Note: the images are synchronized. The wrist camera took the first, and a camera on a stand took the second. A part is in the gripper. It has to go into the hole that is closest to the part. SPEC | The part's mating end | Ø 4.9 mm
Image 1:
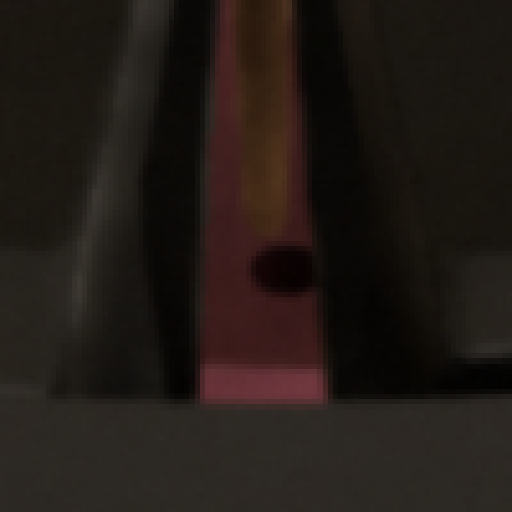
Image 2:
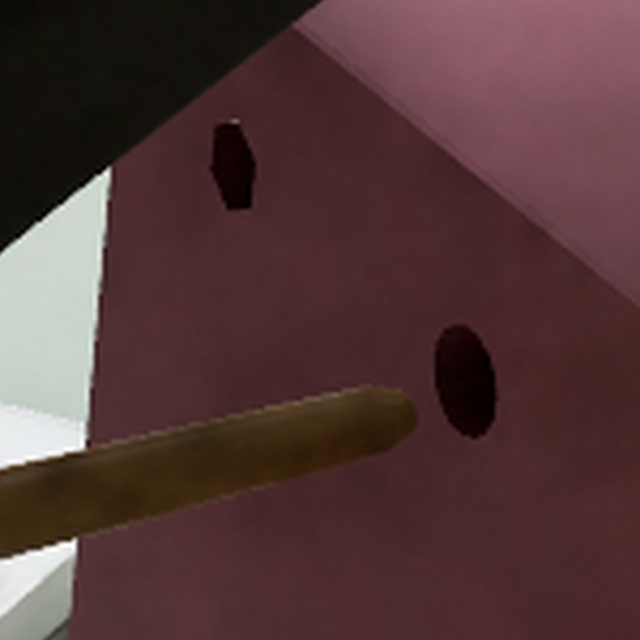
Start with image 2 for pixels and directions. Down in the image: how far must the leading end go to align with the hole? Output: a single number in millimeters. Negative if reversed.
-1
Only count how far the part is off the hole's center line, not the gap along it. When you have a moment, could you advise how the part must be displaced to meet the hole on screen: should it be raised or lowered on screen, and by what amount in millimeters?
Raised, 1 mm
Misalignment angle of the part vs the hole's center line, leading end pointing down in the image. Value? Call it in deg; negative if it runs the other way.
-2
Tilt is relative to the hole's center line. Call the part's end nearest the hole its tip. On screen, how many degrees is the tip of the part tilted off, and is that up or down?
2°, up
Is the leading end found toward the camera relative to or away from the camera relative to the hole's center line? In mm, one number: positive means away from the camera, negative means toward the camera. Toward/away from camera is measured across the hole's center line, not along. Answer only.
-1
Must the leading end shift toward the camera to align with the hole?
no
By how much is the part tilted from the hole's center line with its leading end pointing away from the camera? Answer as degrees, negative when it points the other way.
-2
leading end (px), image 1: (266, 229)
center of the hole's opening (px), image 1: (287, 269)
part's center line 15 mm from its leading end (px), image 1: (263, 97)
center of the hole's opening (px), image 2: (464, 381)
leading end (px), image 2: (405, 412)
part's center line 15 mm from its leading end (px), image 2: (160, 473)
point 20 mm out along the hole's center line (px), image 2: (148, 448)
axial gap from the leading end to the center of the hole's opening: 5 mm
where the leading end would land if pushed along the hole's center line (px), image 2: (480, 395)
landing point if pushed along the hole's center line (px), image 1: (268, 268)
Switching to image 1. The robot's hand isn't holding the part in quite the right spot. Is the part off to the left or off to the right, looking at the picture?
It's off to the left.
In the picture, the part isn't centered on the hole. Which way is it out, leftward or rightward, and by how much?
Leftward, 2 mm
